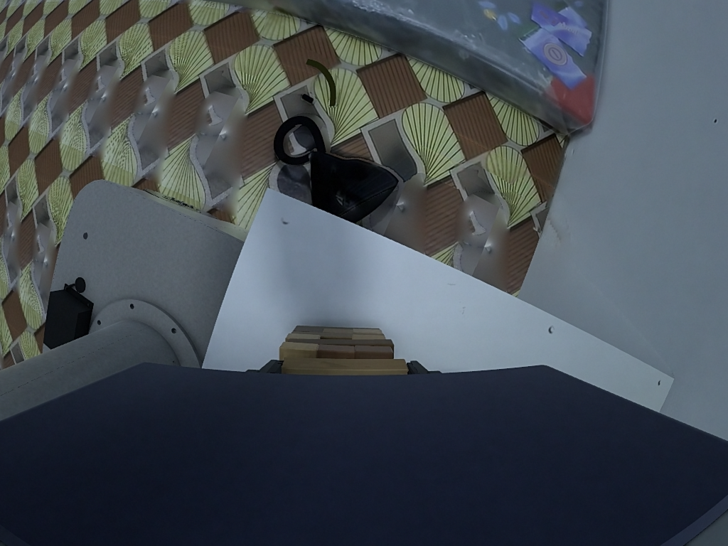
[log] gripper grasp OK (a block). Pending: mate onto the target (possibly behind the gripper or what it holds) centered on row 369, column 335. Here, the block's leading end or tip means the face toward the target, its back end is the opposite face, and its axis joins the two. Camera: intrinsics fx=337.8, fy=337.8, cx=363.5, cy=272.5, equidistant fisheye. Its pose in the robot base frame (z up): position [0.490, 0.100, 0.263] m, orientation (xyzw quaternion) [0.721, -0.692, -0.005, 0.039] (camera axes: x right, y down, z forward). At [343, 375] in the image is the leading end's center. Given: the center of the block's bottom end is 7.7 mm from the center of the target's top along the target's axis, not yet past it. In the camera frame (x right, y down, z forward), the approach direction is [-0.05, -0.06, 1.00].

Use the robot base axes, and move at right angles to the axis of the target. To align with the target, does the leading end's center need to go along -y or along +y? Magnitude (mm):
5 mm +y

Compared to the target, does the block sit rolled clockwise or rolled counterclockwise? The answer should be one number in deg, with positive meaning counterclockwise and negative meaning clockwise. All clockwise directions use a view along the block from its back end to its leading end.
1.2

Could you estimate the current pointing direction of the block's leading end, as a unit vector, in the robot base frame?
[0.14, 0.01, -0.99]

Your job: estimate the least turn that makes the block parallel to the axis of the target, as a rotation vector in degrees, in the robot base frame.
[0, 8, 0]

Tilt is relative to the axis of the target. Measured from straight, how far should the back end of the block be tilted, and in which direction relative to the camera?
8.0°, toward the camera

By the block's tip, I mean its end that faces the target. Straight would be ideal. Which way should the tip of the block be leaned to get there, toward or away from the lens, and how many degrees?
Away from the lens, 8.0°

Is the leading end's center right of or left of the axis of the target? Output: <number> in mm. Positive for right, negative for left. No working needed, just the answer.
5

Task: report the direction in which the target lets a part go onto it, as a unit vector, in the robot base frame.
[0.00, 0.00, -1.00]
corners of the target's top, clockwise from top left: [316, 350], [355, 351], [354, 388], [315, 387]
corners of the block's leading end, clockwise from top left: [283, 356], [404, 358], [402, 392], [285, 390]
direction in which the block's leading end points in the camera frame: [-0.05, -0.20, 0.98]
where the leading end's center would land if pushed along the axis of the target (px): [344, 371]
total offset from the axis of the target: 5 mm
